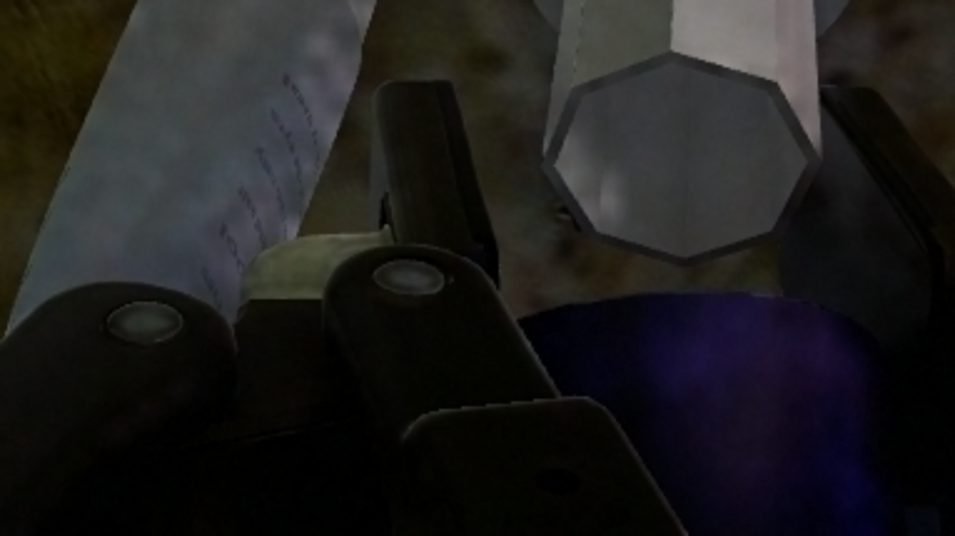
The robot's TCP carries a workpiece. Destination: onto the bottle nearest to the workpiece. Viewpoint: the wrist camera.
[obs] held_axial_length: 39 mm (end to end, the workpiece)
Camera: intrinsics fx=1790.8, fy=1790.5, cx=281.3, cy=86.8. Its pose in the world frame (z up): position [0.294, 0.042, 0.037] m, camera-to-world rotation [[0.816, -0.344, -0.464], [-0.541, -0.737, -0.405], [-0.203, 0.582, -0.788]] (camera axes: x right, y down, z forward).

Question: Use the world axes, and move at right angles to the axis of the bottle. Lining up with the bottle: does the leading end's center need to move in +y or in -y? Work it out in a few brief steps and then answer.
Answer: Move right ≈ 0.6 mm, along [0.88, -0.47, 0.00]
Move away from the camera ≈ -10.7 mm, along [-0.47, -0.88, 0.00]
y: 0.6 × -0.47 + -10.7 × -0.88 = 9.1 mm
Answer: +y
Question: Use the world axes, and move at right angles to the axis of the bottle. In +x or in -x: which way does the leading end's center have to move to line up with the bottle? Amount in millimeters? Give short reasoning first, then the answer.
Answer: Move right ≈ 0.6 mm, along [0.88, -0.47, 0.00]
Move away from the camera ≈ -10.7 mm, along [-0.47, -0.88, 0.00]
x: 0.6 × 0.88 + -10.7 × -0.47 = 5.6 mm
Answer: 5.6 mm +x
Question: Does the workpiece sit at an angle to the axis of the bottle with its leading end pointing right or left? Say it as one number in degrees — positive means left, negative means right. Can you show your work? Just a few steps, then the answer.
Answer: Leading end at (662, 368)
10 mm back along its center line: (673, 485)
If it were straight, that would be at (658, 456)
The difference has a component of 16.6 px right
At about 12.74 px/mm, that's 16.6 / 12.74 = 1.3 mm
Its rear end leans asin(1.3 / 10) = 7° that way, so its leading end points left
Answer: 7
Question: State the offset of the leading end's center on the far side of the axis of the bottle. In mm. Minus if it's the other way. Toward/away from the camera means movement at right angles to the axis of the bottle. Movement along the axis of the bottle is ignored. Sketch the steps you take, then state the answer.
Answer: Leading end at (662, 368), bottle at (679, 164)
Gap along the axis ≈ 14.2 mm
Pushed straight on, it lands at (668, 257)
Its miss has a component of 93.6 px away from the camera
Scale that way ≈ 8.73 px/mm
Offset = 93.6 / 8.73 = 10.7 mm
Answer: 10.7
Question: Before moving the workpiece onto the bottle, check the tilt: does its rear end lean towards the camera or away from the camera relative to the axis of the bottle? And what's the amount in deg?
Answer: 26 degrees away
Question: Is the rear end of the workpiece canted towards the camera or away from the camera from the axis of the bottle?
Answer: Away
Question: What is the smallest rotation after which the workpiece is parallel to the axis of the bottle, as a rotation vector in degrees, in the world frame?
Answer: [-26, 5, 0]
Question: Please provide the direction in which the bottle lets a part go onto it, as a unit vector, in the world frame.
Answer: [0.00, 0.00, -1.00]
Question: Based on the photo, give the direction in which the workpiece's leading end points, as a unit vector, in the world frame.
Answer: [0.09, 0.44, -0.89]
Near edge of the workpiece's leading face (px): (681, 287)
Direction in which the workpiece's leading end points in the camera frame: [0.02, -0.87, 0.48]
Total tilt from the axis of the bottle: 27 degrees
